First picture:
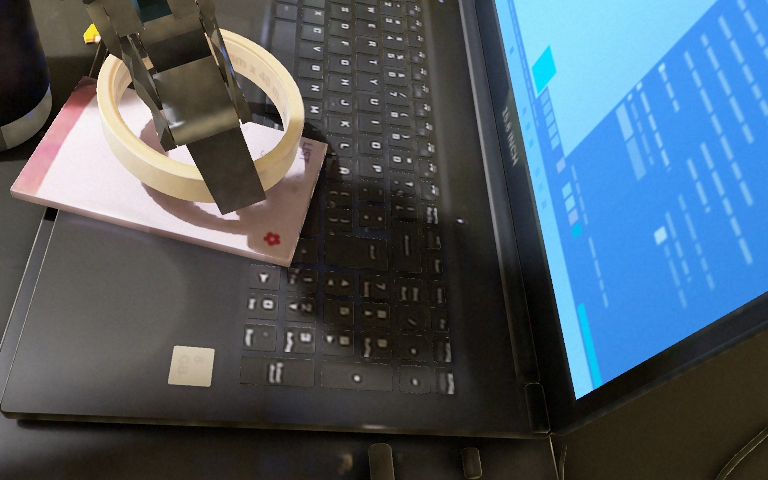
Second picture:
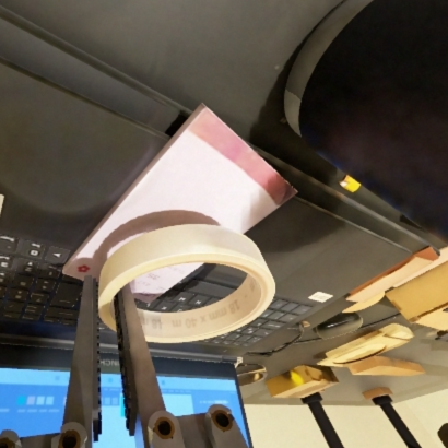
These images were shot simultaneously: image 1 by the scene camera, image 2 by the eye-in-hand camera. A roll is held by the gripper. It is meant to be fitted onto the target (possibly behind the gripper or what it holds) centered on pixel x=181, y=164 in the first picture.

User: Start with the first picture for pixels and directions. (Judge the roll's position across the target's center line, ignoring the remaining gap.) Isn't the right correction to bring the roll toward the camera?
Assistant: Yes
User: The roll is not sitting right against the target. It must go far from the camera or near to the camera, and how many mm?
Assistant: Near to the camera, by 5.5 mm.
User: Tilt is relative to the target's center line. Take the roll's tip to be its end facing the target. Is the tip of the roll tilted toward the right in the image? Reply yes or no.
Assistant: no
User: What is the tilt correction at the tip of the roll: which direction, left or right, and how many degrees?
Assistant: Right, 2°
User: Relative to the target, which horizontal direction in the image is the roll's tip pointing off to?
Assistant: Left
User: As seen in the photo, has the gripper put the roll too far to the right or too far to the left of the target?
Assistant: It has put it too far to the right.
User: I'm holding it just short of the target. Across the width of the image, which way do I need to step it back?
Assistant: To the left.
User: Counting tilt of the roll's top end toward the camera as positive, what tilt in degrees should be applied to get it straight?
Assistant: -5°
